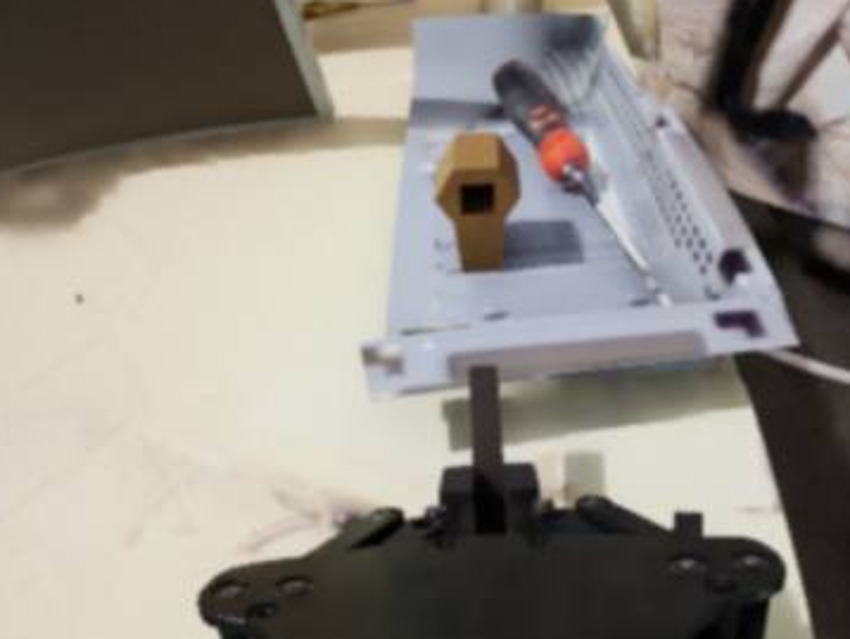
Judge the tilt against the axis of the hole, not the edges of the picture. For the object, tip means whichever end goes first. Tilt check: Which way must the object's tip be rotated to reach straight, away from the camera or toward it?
The tip must be rotated 9° away from the camera.

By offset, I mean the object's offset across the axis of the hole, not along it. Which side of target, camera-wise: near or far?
Near.

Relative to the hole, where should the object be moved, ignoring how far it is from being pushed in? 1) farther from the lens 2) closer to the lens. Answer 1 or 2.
1

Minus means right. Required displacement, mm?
1.8 mm

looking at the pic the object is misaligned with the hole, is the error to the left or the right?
to the right

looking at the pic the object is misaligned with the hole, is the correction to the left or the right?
to the left
